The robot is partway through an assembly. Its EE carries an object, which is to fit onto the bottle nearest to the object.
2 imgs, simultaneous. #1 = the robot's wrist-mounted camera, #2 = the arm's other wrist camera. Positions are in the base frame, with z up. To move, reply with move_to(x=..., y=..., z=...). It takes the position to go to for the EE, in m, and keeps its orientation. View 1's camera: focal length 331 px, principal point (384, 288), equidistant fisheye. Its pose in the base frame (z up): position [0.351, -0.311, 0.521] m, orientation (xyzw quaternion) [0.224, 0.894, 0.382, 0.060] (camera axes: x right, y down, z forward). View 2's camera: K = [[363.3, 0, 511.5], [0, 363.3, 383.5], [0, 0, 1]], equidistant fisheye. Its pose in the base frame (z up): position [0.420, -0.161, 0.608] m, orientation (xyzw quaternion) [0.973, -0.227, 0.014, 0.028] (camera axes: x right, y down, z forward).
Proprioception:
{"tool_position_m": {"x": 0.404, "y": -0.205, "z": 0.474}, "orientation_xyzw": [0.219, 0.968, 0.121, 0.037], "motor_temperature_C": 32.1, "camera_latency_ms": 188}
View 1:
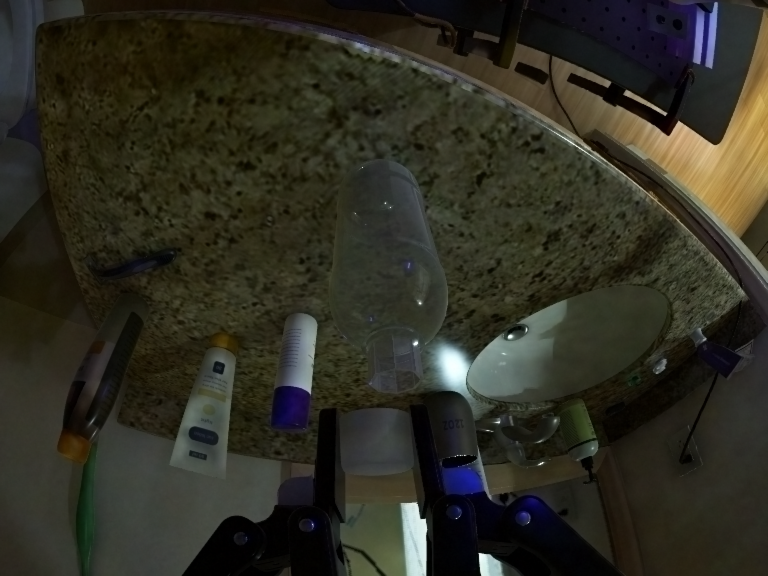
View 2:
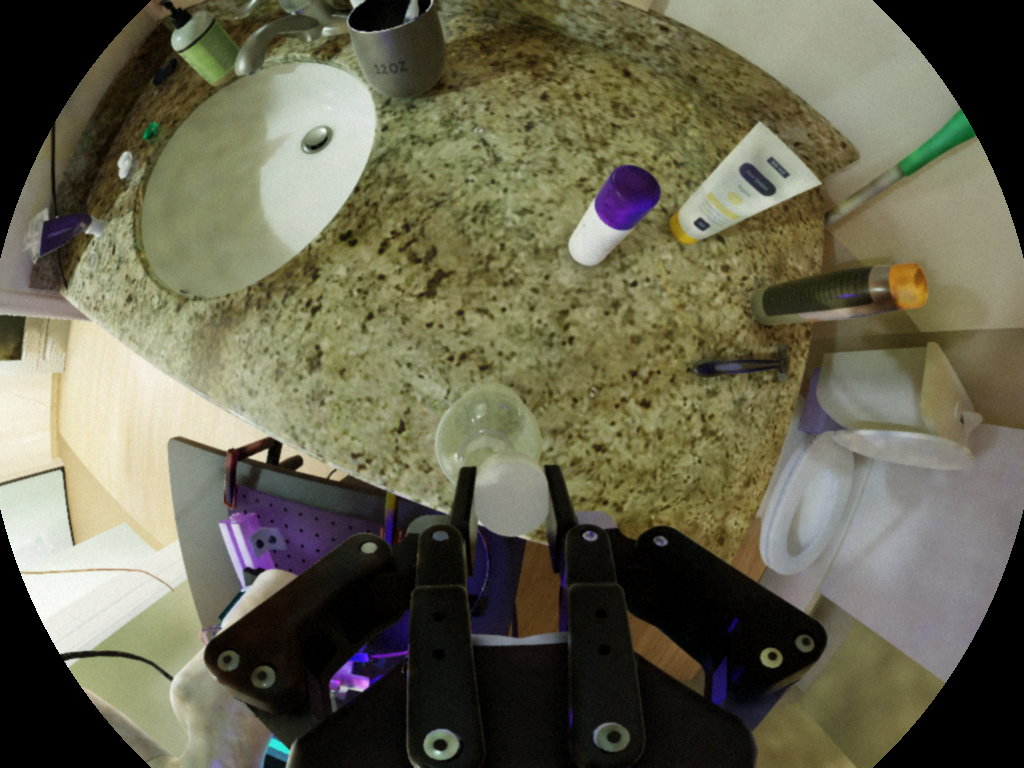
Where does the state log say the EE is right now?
{"x": 0.404, "y": -0.205, "z": 0.474}
